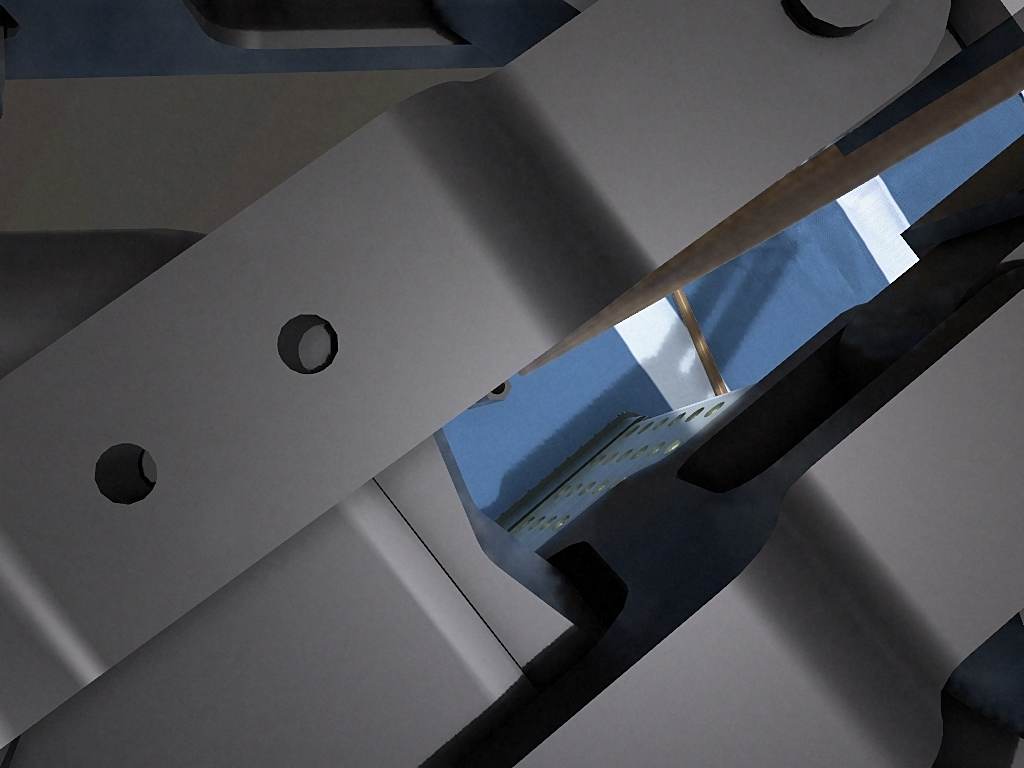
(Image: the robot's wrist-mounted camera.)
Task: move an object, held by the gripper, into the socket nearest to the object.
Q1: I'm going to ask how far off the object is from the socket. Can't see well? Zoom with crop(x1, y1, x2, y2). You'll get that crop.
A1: crop(460, 320, 570, 430)
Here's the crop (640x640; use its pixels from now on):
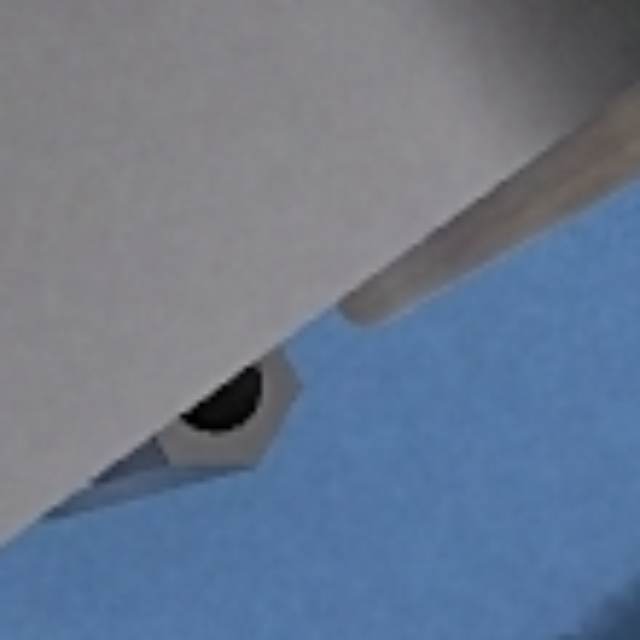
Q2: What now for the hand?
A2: Swing the object's rear end 4° down in the image and 2° away from the camera, pivoting on its leading end. Move the object 1.9 mm down in the image. Then guide it straight in.
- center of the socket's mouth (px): (214, 384)
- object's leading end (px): (357, 301)
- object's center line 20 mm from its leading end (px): (445, 244)
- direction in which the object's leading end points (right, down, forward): [-0.22, 0.14, 0.97]
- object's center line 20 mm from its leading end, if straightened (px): (467, 262)
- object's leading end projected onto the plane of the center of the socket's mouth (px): (198, 356)
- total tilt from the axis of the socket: 4°
